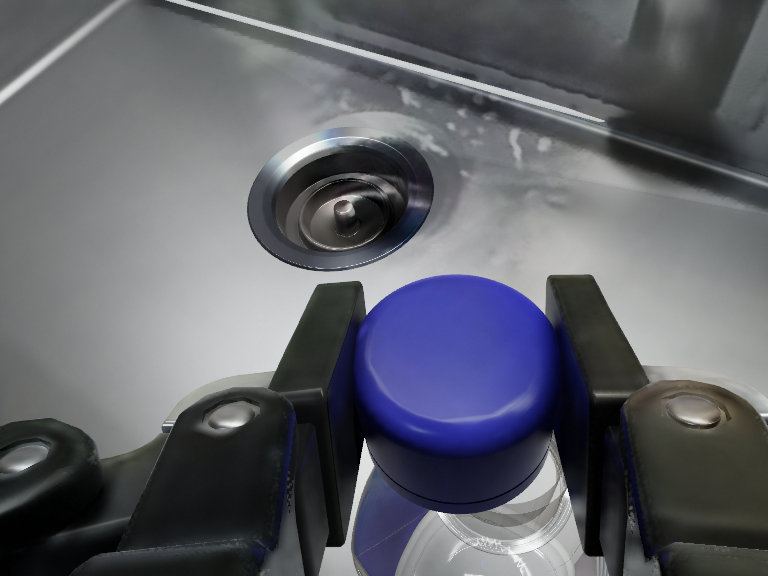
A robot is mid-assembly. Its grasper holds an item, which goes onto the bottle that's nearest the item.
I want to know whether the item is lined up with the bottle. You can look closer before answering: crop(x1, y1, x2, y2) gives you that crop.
crop(260, 126, 710, 576)
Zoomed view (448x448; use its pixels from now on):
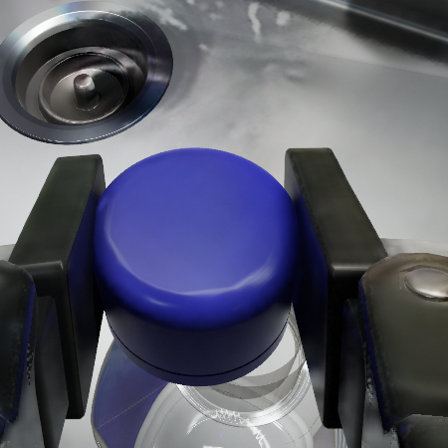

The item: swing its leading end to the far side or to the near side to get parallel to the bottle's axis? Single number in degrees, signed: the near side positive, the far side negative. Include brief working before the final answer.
If it were straight, the item would be seen about 21° from end-on
It's seen about 29° from end-on
Its tail end leans 29 - 21 = 8° to the far side, so its leading end points to the near side
Answer: -8

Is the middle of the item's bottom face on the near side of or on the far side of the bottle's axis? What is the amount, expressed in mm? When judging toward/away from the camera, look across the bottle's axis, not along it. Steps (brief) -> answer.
Leading end at [195, 297], bottle at [245, 316]
Gap along the axis ≈ 15.5 mm
Pushed straight on, it lands at [197, 328]
Its miss has a component of 15.9 px to the near side
Scale that way ≈ 5.29 px/mm
Offset = 15.9 / 5.29 = 3.0 mm
Answer: Near side, 3.0 mm
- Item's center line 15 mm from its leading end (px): [193, 247]
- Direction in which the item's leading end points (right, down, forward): [0.10, 0.65, 0.75]
